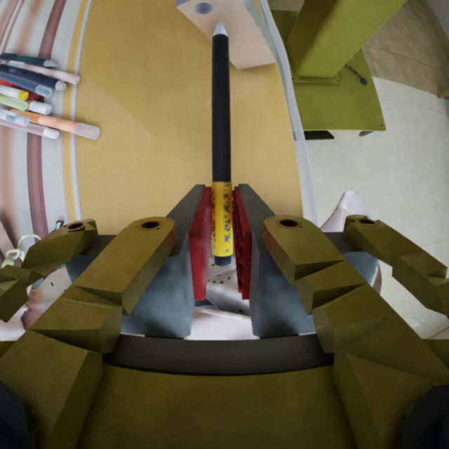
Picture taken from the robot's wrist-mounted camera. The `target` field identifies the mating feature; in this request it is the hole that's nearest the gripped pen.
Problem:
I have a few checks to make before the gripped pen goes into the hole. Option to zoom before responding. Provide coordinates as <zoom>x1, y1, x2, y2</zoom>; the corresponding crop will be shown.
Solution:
<zoom>160, 0, 260, 100</zoom>
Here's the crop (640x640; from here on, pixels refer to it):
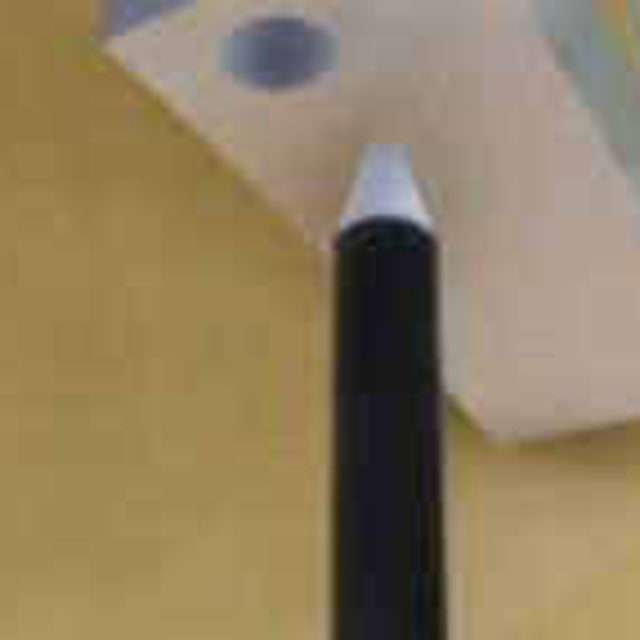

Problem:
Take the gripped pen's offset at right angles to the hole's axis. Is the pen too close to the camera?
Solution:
No.

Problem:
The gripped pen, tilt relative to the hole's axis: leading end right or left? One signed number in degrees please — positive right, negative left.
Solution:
1.0

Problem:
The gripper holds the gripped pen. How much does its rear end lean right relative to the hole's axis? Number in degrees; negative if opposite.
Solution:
-1.0

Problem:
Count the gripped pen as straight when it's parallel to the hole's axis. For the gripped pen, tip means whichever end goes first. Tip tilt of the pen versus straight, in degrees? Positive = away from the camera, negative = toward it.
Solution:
-2.4°

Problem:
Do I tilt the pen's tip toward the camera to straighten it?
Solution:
No.

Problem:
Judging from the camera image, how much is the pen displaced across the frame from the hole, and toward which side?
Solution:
9 mm toward the right

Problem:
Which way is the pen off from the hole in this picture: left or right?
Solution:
right

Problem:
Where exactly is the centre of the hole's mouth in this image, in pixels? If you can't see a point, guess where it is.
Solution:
(276,54)

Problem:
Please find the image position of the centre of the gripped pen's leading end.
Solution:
(384,139)

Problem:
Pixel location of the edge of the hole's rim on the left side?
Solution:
(217,57)

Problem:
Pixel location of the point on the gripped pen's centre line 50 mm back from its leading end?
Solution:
(388,602)

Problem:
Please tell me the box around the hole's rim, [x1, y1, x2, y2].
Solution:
[218, 16, 334, 90]

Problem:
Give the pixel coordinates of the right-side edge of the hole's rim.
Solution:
(335,52)

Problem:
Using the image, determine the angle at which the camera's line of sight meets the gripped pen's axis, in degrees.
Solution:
48.0°

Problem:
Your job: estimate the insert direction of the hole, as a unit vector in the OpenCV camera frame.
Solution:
[-0.03, -0.99, -0.11]

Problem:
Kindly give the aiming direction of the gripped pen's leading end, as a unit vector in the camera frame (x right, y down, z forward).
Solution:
[-0.01, -0.99, -0.15]

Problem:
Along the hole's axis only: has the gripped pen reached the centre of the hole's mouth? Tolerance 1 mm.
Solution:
no

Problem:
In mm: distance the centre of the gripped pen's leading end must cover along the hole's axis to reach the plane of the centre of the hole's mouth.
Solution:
4 mm

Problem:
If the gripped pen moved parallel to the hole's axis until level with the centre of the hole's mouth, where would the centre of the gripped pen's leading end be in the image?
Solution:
(383,114)

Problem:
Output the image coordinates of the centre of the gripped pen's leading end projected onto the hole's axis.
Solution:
(276,79)
